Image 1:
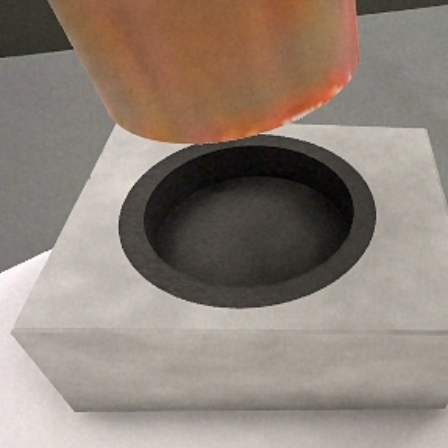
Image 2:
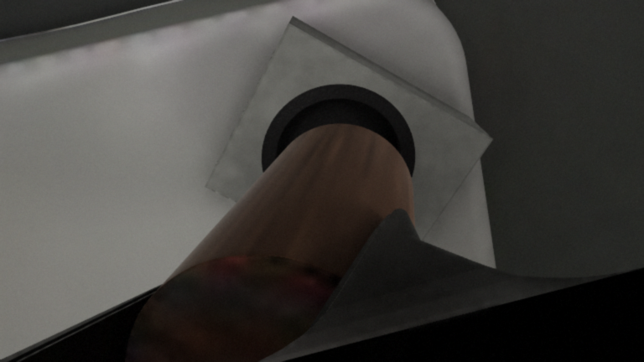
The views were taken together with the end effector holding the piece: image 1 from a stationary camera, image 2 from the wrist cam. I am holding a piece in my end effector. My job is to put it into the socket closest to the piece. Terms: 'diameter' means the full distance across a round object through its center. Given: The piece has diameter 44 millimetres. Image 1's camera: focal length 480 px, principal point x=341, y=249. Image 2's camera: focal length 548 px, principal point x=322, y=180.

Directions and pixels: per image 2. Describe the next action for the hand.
Tilt the piece's tail end 8 degrees right and 5 degrees away from the camera, pivoting on its leading end. Then push it straight in.
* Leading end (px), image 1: x=234, y=68
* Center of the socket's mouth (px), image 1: x=251, y=206
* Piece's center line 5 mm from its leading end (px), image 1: x=225, y=40
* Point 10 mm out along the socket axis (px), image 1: x=248, y=170
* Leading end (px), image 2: x=341, y=193
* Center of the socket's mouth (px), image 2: x=338, y=160
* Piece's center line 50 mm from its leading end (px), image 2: x=316, y=261
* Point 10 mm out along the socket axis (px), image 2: x=339, y=169
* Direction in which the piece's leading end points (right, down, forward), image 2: [0.14, -0.28, 0.95]
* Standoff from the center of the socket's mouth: 32 mm
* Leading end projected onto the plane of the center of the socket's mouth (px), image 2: x=337, y=159
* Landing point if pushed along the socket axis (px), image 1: x=249, y=206

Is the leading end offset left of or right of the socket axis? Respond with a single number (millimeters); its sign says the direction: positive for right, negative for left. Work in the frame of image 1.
-1

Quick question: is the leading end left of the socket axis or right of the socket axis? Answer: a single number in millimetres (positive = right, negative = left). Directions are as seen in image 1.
-1
